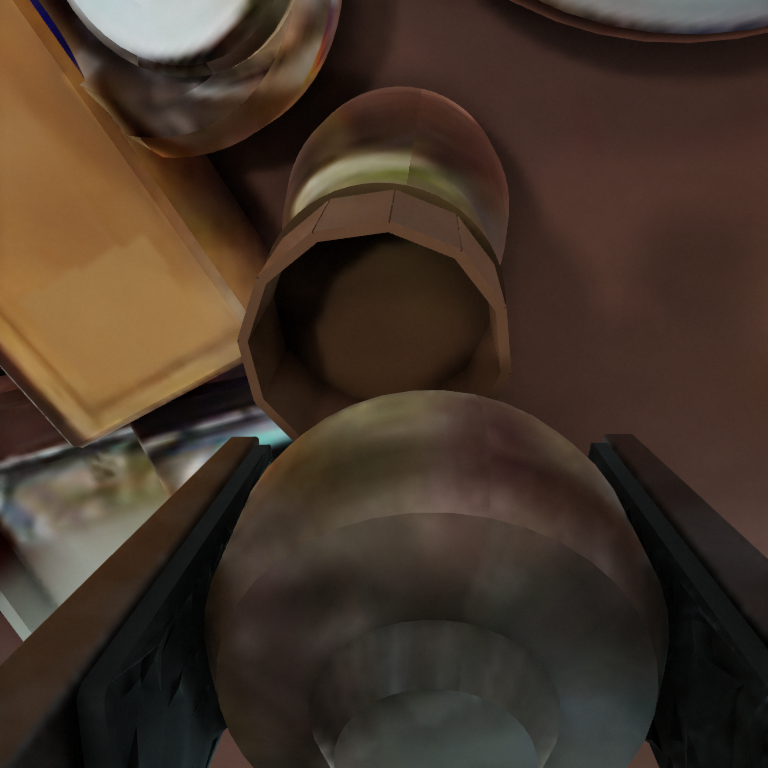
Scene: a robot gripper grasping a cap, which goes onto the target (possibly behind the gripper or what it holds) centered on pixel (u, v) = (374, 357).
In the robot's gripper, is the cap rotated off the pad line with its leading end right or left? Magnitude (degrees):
0°

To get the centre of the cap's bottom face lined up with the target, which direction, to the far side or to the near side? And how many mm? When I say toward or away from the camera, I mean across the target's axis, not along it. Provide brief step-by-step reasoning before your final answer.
Leading end at (429, 555), target at (374, 357)
Gap along the axis ≈ 23.2 mm
Pushed straight on, it lands at (429, 442)
Its miss has a component of 81.7 px to the far side
Scale that way ≈ 6.29 px/mm
Offset = 81.7 / 6.29 = 13.0 mm
So: 13.0 mm to the near side

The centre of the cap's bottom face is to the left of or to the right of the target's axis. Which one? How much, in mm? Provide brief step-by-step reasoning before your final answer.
Leading end at (429, 555), target at (374, 357)
Gap along the axis ≈ 23.2 mm
Pushed straight on, it lands at (429, 442)
Its miss has a component of 60.3 px right
Scale that way ≈ 7.24 px/mm
Offset = 60.3 / 7.24 = 8.3 mm
So: 8.3 mm right

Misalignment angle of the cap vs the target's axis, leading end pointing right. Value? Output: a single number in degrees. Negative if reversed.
0

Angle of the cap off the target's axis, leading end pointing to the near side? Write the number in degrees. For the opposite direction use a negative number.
-6

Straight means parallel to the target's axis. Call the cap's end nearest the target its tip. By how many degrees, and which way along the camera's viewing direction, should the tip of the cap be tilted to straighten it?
6° toward the camera
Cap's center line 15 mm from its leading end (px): (432, 656)
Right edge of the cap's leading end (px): (614, 568)
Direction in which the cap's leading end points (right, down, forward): [0.05, -0.38, 0.92]
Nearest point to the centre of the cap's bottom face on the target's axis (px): (359, 454)
